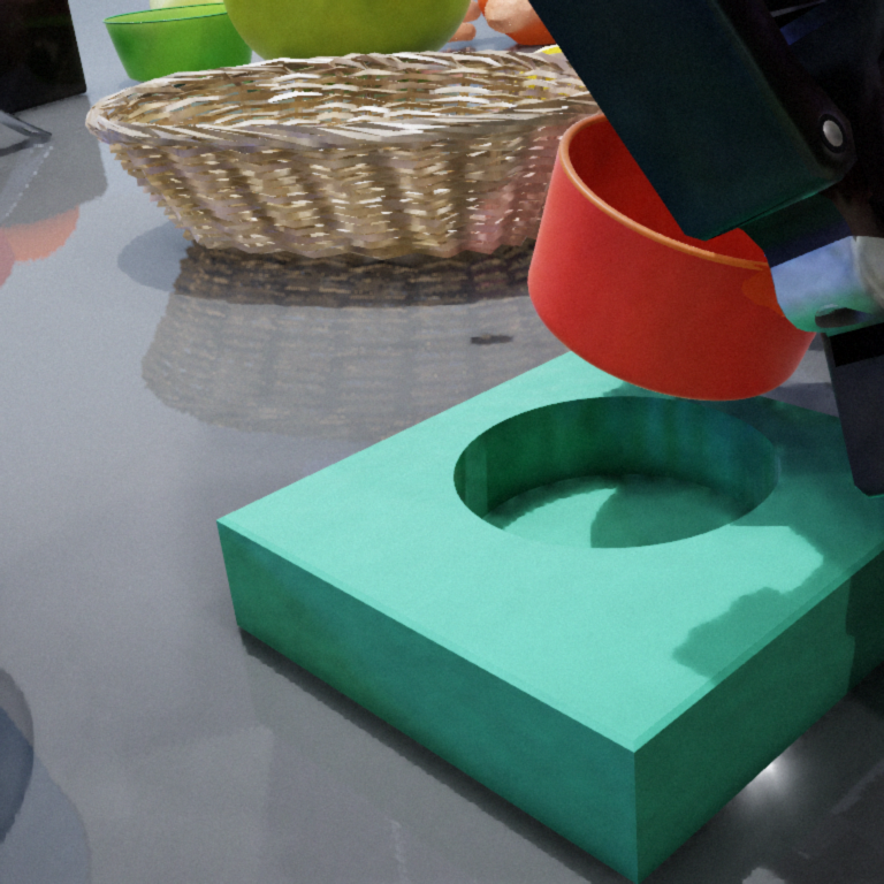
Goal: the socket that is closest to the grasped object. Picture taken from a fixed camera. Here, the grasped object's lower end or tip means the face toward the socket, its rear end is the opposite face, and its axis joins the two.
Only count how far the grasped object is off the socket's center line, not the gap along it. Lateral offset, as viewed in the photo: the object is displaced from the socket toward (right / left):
Right

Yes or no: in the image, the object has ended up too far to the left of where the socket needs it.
No

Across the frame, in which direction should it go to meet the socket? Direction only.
left

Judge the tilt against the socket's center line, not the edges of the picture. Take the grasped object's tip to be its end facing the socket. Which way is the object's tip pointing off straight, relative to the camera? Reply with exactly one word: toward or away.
away

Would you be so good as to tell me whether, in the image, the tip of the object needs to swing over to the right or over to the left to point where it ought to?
It needs to swing 19.2° over to the right.

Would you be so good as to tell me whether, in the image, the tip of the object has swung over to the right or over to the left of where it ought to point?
It has swung 19.2° over to the left.

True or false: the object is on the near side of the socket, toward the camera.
False

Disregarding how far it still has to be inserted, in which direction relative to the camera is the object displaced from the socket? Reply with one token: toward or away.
away

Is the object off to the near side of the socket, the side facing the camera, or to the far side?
far
